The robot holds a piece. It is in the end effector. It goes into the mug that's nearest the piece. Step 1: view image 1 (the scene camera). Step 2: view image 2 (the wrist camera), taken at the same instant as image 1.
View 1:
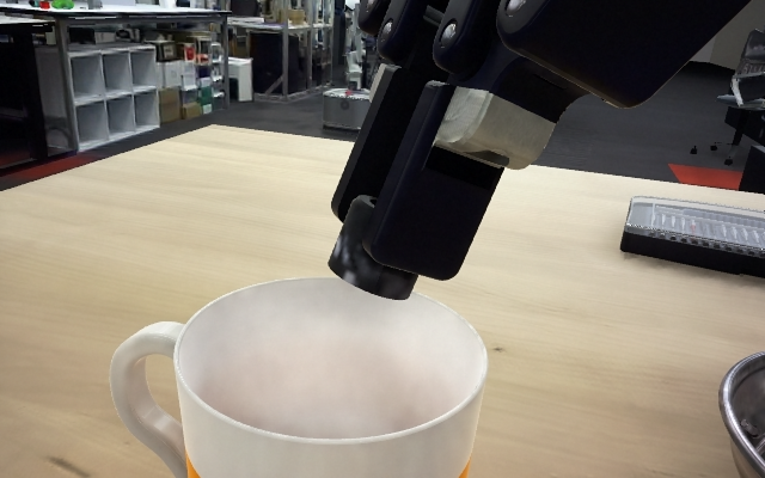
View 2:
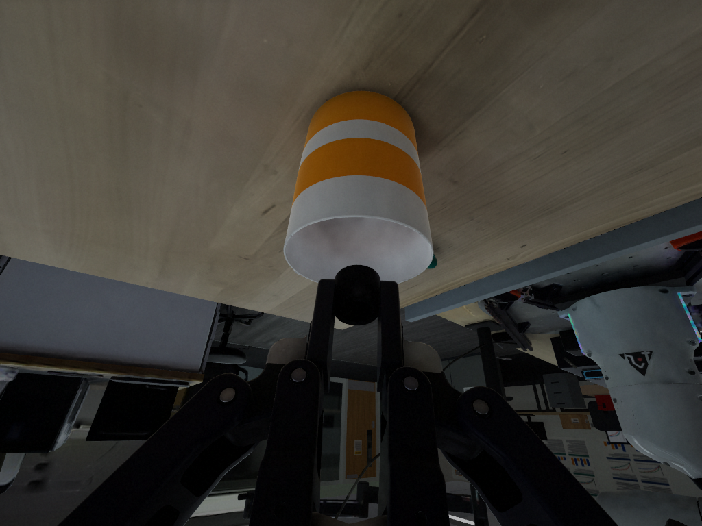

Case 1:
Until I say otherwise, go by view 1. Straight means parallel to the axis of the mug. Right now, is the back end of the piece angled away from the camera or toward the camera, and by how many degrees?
Away from the camera, 8 degrees
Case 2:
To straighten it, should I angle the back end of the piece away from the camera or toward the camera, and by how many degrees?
Toward the camera, 8 degrees
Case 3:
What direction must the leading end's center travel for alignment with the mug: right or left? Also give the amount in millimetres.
7 mm left
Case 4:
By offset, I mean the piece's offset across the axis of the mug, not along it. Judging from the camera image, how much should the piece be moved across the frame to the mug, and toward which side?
7 mm toward the left
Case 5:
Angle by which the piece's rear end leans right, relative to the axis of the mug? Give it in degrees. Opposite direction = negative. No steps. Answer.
19
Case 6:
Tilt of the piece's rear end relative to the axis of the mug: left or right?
Right
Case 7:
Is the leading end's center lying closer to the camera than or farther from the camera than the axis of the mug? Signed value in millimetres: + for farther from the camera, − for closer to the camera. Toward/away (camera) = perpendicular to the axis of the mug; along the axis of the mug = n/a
3
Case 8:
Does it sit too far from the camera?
Yes.
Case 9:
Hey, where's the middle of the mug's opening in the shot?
[334, 340]
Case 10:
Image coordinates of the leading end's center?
[368, 278]
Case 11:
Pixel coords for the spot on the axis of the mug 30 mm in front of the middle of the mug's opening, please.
[340, 220]
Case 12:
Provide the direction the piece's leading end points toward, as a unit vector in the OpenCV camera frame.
[-0.38, 0.90, 0.21]
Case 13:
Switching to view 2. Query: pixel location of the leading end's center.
[357, 281]
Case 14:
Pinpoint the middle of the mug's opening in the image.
[357, 259]
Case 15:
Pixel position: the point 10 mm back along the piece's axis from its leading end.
[356, 298]
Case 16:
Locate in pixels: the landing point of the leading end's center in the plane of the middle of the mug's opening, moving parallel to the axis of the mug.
[357, 251]
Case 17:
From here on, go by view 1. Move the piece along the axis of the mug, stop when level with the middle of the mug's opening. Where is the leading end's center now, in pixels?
[364, 336]
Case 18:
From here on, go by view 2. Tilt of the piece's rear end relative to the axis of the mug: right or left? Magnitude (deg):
0°
